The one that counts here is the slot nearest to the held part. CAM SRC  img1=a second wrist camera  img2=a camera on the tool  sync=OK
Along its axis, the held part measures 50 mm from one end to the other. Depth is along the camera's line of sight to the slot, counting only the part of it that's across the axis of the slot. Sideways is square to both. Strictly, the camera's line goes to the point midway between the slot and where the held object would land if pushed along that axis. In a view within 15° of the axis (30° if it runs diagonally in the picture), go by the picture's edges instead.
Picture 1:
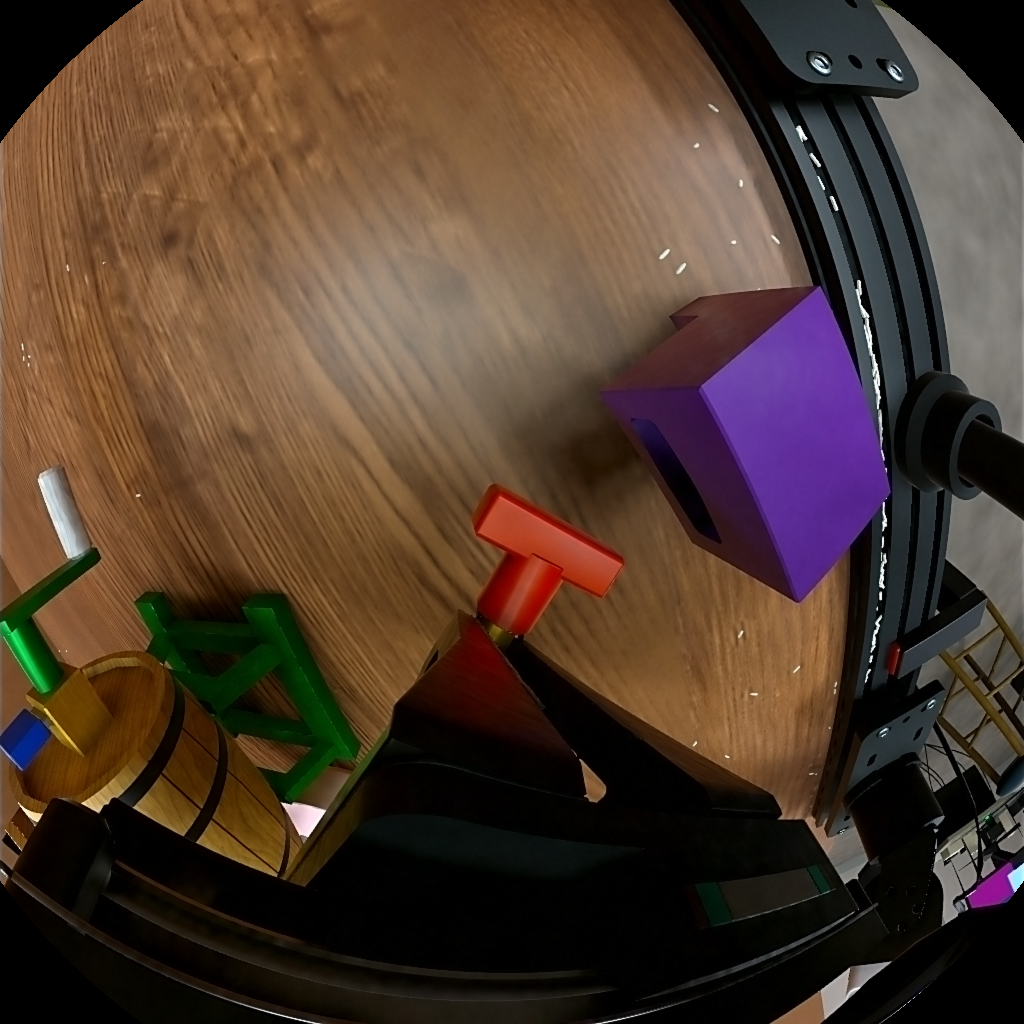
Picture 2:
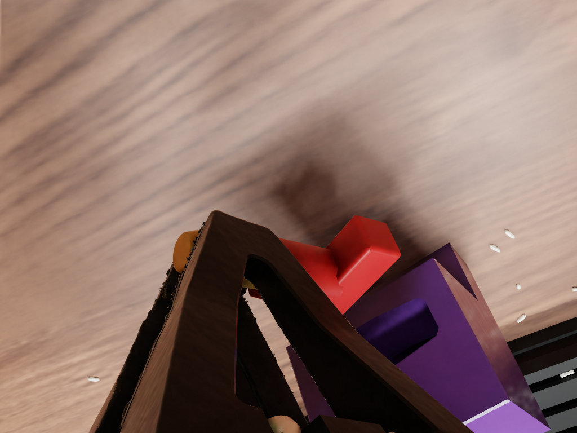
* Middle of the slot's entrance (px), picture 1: (678, 482)
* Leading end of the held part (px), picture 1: (561, 521)
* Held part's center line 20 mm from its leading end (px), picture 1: (519, 588)
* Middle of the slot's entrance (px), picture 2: (374, 346)
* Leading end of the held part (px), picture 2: (352, 284)
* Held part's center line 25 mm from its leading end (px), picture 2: (275, 269)
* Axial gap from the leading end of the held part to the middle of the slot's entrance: 29.6 mm
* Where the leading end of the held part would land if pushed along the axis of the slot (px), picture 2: (399, 317)
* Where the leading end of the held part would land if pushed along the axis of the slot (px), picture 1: (651, 447)
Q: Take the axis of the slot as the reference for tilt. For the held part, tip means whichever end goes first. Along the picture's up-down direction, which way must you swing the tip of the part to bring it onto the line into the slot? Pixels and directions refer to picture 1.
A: Downward
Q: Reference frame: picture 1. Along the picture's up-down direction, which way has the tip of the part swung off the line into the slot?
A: Upward
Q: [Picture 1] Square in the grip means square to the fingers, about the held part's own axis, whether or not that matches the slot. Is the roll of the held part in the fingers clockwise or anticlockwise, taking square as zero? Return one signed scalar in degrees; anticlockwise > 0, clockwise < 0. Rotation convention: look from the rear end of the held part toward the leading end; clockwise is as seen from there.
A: 0.1
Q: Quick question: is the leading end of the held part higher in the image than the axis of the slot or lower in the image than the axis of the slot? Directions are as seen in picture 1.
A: Higher
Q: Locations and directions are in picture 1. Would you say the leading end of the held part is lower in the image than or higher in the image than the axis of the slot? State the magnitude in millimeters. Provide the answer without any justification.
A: 11.3 mm higher
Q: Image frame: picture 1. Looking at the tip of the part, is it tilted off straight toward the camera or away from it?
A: Toward
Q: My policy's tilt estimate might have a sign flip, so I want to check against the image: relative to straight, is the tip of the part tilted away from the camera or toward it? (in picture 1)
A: The tip is tilted toward the camera.
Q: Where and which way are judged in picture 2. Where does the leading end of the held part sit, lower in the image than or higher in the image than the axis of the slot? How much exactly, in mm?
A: 11.1 mm higher
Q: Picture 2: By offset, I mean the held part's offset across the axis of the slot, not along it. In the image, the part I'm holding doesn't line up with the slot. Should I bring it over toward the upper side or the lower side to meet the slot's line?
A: lower
